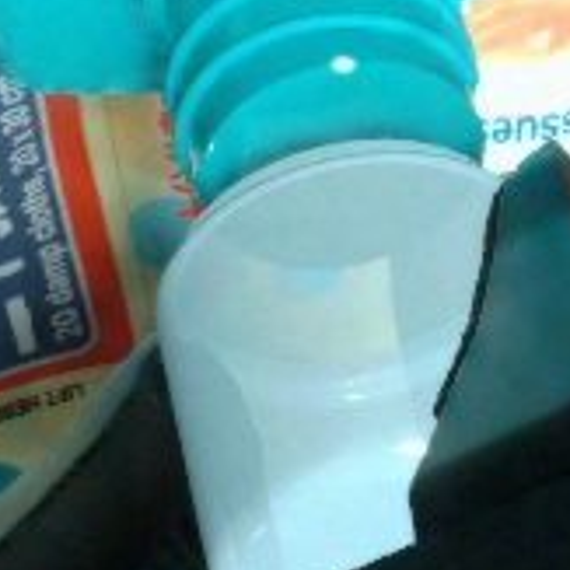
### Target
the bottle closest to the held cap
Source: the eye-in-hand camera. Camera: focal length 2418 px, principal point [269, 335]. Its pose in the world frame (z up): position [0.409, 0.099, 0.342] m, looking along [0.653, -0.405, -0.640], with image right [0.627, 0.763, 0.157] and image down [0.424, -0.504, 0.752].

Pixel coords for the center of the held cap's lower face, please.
[345, 256]
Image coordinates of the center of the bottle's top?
[344, 177]
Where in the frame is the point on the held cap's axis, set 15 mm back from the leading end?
[379, 395]
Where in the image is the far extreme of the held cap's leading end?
[369, 354]
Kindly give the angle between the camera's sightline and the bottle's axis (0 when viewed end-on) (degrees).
47.0
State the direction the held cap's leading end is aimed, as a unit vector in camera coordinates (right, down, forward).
[-0.17, -0.79, 0.60]
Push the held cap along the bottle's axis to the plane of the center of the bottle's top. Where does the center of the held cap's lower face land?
[327, 183]
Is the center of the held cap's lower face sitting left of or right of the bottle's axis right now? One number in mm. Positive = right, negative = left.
-1.6
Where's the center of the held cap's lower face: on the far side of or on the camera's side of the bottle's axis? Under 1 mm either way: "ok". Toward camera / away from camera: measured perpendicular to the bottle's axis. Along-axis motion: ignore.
ok
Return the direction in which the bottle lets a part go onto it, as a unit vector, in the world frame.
[0.00, 0.00, -1.00]
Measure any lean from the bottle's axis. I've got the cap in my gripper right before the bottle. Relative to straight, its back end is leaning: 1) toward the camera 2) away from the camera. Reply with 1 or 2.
2
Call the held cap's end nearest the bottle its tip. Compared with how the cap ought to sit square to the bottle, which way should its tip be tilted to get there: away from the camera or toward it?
Away from the camera
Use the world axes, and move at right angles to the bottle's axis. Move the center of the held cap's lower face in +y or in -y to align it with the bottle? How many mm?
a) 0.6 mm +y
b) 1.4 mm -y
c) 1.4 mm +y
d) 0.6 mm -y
c
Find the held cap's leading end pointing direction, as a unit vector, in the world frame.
[-0.05, 0.03, -1.00]
